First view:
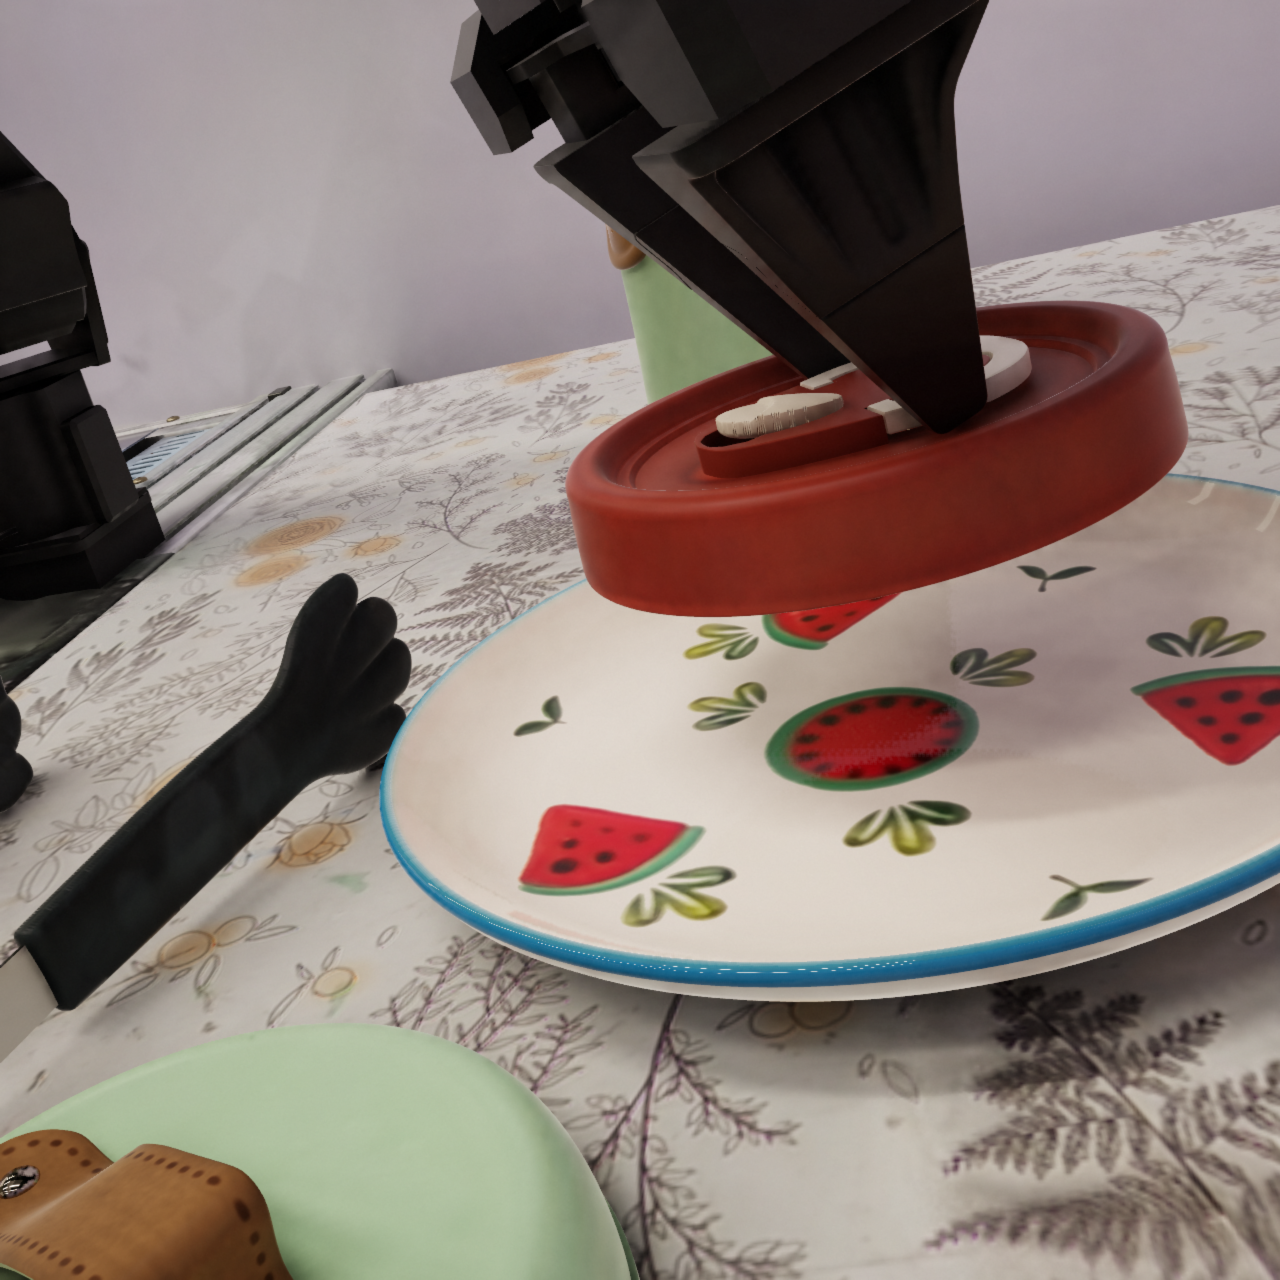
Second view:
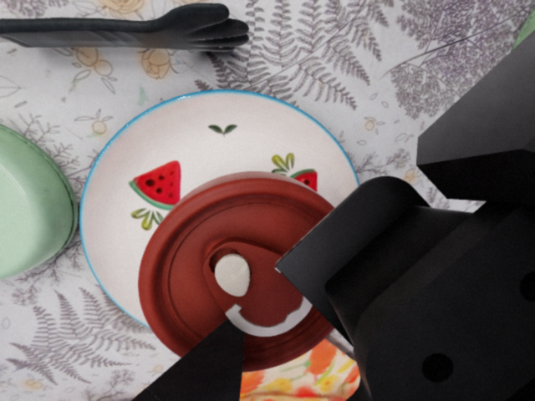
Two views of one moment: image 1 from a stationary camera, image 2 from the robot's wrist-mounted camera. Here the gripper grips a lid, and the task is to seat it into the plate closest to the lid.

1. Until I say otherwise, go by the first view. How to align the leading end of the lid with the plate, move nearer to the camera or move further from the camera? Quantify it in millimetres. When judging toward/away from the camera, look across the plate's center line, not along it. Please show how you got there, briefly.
The first view: leading end at (871, 488), plate at (879, 649)
The second view: leading end at (254, 267), plate at (238, 242)
Let g be the gap along the axis, d the offset away from the first view's camera, and s the offset to the right in the first view
s ≈ 4.2 mm
In the first view it looks 31.3 mm out along the axis: 0.91 g + 0.41 d = 31.3
In the second view it looks 9.4 mm across the axis (right is positive): 0.92 d + 0.39 s = 9.4
Solving: g = 30.6 mm, d = 8.4 mm
Answer: Nearer, 8.4 mm
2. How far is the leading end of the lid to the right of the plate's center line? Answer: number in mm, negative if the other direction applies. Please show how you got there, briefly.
Leading end at (871, 488), plate at (879, 649)
Gap along the axis ≈ 30.6 mm
Pushed straight in, it lands at (896, 629)
Its miss has a component of 20.9 px to the right
Scale that way ≈ 5.02 px/mm
Offset = 20.9 / 5.02 = 4.2 mm
Answer: +4.2
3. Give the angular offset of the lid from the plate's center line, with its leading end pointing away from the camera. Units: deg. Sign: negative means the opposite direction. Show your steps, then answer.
If it were straight, the lid would be seen about 72° from end-on
It's seen about 73° from end-on
Its rear end leans 73 - 72 = 1° further from the camera, so its leading end points nearer to the camera
Answer: -1
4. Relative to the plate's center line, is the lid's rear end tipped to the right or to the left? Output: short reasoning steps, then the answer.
Leading end at (871, 488)
20 mm back along its center line: (848, 391)
If it were straight, that would be at (854, 390)
The difference has a component of 5.4 px to the left
At about 5.3 px/mm, that's 5.4 / 5.3 = 1.0 mm
Its rear end leans asin(1.0 / 20) = 3° that way, so its leading end points to the right
Answer: Left
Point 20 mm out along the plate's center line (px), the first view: (862, 557)
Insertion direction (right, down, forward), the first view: [0.23, 0.90, 0.38]
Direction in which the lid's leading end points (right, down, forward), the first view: [0.27, 0.90, 0.35]
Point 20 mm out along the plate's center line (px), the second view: (238, 258)
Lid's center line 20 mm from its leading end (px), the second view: (258, 289)
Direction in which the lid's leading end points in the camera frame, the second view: [-0.16, -0.25, 0.96]
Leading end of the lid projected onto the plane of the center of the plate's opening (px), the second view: (250, 242)
